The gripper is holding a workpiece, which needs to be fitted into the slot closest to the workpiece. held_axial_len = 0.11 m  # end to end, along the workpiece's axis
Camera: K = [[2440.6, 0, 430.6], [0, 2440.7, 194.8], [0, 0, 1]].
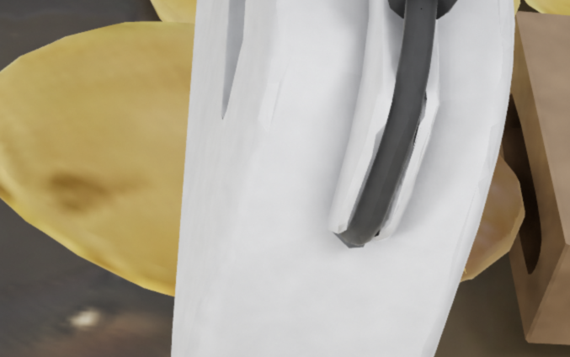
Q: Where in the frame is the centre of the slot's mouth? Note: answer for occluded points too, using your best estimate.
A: (520, 180)
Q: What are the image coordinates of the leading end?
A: (520, 203)
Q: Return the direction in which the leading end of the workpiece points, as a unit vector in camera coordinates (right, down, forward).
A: [0.93, 0.14, 0.33]
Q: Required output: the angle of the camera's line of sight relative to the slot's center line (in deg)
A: 72.8
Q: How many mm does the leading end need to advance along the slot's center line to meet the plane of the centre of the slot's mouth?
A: 1.3 mm
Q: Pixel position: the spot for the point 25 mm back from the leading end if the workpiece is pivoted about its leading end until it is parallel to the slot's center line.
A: (398, 195)
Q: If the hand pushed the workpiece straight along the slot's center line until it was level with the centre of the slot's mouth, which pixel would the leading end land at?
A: (526, 204)
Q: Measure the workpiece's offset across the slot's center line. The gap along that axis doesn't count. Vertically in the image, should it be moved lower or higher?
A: Higher
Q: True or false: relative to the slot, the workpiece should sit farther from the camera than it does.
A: True
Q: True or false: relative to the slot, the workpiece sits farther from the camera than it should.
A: False
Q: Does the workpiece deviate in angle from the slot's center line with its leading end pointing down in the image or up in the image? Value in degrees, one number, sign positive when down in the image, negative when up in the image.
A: 4.4
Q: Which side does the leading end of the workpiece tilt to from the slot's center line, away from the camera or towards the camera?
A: away
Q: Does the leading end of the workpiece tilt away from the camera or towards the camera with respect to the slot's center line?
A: away
